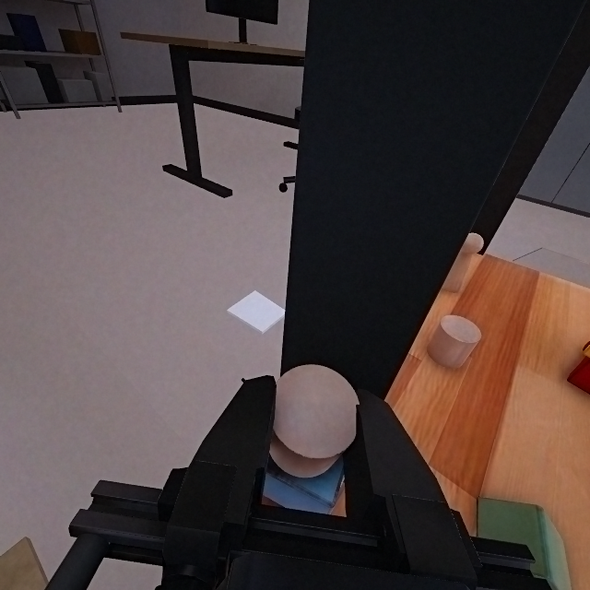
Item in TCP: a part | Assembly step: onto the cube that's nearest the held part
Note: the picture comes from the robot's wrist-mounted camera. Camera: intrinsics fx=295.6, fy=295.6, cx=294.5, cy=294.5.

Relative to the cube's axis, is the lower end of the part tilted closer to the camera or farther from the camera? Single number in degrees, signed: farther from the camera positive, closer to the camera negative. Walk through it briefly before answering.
If it were straight, the part would be seen about 26° from end-on
It's seen about 17° from end-on
Its rear end leans 26 - 17 = 9° closer to the camera, so its lower end points farther from the camera
Answer: 9
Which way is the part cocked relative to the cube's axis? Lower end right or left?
left
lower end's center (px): [303, 434]
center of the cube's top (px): [310, 450]
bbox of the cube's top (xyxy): [259, 404, 356, 509]
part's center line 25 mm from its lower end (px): [312, 411]
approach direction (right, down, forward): [-0.08, 0.77, 0.63]
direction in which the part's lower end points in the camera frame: [-0.10, 0.65, 0.76]
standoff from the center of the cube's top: 10.3 mm
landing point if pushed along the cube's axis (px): [301, 446]
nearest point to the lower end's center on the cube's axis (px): [313, 438]
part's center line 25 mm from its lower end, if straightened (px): [311, 399]
